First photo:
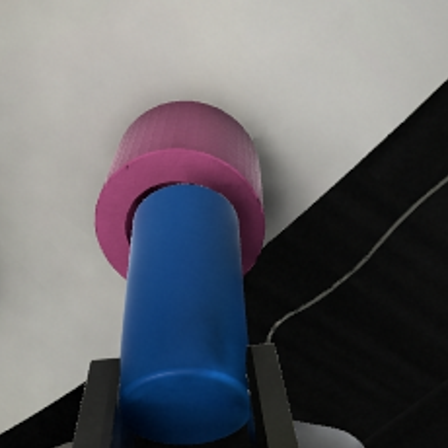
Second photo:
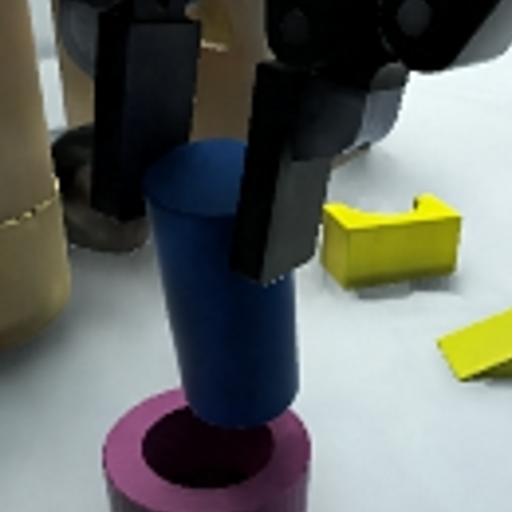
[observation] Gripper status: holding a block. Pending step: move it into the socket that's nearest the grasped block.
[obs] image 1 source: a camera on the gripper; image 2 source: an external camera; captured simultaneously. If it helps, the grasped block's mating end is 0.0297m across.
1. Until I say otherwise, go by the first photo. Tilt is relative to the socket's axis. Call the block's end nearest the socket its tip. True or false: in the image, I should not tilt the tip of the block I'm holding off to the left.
True

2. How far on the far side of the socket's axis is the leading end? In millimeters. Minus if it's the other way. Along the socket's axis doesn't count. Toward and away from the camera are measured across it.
-10.2

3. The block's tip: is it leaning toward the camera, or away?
toward
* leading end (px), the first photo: (186, 225)
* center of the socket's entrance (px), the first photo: (179, 231)
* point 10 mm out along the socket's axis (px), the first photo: (177, 248)
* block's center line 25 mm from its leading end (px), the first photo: (186, 289)
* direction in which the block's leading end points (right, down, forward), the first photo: [-0.04, -0.75, 0.66]
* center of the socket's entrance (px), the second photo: (208, 443)
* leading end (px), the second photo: (241, 386)
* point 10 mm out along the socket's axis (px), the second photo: (207, 412)
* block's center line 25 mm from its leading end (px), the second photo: (233, 312)
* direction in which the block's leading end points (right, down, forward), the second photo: [-0.02, 0.70, 0.71]
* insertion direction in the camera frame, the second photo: [-0.07, 0.82, 0.56]
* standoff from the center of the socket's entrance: 13.7 mm
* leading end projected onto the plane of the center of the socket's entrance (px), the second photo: (242, 428)
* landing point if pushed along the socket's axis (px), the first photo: (188, 202)
